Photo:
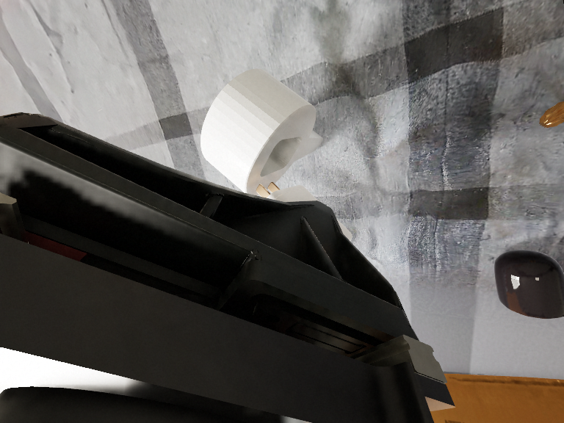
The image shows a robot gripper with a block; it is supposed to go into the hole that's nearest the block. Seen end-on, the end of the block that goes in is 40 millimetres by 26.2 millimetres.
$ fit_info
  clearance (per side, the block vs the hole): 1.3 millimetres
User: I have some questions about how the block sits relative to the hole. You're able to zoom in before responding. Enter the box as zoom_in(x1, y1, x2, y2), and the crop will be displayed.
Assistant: zoom_in(190, 100, 350, 260)
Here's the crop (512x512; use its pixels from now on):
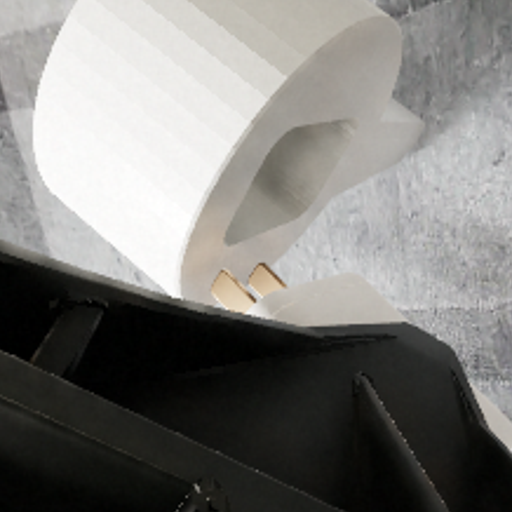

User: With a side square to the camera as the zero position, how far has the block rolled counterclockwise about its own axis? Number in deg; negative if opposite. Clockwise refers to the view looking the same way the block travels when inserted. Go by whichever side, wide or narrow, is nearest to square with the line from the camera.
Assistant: 31.9

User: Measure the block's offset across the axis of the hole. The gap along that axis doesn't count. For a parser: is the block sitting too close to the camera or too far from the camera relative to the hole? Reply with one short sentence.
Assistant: It is too close to the camera.

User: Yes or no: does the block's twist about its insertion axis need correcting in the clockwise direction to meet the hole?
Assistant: No

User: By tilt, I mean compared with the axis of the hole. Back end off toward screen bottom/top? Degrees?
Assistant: Toward screen bottom, 5.4°

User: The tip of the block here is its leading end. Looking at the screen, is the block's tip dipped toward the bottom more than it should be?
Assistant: No

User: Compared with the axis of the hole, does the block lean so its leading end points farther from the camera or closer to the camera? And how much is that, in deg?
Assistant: Farther, 7.1°

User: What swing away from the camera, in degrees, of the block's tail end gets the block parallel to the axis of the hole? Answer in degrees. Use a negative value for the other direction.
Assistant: 7.1

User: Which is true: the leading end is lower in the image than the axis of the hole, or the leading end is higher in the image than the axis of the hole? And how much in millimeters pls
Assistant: Lower, 23 mm

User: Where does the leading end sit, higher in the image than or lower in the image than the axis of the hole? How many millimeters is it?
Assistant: Lower, 23 mm

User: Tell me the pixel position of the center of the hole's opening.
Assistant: [295, 179]

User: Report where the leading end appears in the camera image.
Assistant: [236, 274]

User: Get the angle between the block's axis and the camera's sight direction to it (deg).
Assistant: 67.3°

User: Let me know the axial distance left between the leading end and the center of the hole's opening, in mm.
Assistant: 5 mm

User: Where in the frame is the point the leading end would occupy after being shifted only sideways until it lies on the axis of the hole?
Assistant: [312, 193]

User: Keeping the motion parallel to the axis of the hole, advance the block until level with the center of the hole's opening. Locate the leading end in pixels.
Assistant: [218, 259]
